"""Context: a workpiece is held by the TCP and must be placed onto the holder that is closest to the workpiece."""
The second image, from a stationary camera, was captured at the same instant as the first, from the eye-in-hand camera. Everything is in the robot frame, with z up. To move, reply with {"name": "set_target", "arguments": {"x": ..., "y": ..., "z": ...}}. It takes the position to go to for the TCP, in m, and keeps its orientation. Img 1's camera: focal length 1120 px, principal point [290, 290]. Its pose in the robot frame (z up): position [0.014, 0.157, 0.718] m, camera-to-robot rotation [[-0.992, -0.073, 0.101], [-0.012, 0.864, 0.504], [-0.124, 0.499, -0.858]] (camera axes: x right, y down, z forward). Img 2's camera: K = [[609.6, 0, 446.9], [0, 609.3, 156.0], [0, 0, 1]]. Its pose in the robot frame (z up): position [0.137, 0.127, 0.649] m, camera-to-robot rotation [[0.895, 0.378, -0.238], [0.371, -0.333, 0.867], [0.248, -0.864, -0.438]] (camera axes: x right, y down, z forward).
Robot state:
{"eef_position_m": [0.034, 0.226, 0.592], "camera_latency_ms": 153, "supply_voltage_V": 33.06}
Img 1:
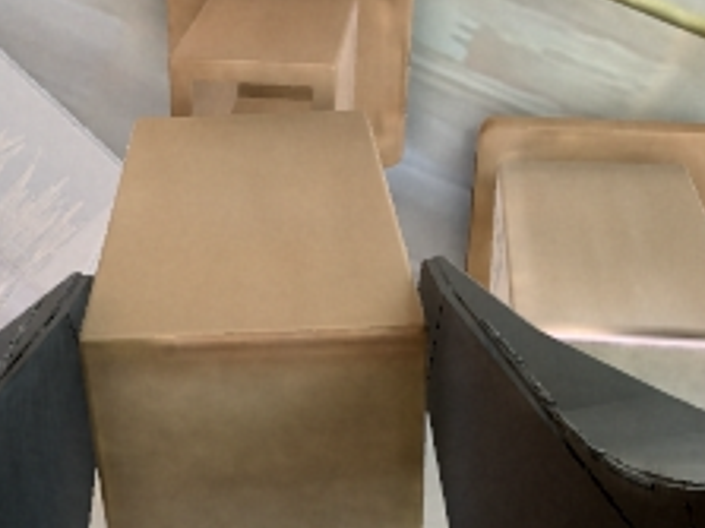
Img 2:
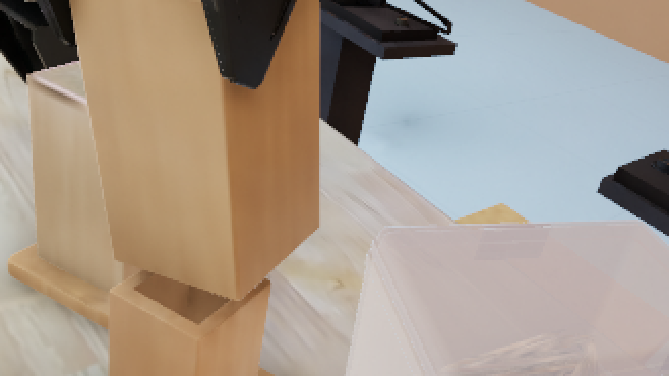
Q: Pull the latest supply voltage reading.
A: 33.06 V
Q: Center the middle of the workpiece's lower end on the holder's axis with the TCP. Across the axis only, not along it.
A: {"name": "set_target", "arguments": {"x": 0.036, "y": 0.213, "z": 0.592}}
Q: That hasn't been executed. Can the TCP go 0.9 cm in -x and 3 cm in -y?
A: {"name": "set_target", "arguments": {"x": 0.025, "y": 0.196, "z": 0.592}}
